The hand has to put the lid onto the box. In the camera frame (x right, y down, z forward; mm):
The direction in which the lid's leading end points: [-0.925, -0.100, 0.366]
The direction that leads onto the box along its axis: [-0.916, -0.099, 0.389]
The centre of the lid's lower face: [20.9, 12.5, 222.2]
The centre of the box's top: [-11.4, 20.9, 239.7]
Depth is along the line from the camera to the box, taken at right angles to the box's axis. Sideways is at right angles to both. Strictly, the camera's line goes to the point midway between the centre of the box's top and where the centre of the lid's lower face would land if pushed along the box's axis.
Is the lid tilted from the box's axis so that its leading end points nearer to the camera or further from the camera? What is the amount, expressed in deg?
1° nearer

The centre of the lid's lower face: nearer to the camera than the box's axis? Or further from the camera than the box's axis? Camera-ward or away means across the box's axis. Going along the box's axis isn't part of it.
Nearer

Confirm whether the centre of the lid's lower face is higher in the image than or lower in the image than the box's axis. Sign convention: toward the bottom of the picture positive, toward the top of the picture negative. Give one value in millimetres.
-11.5

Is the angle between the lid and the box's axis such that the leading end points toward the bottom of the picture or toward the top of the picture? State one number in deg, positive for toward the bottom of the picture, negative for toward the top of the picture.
0
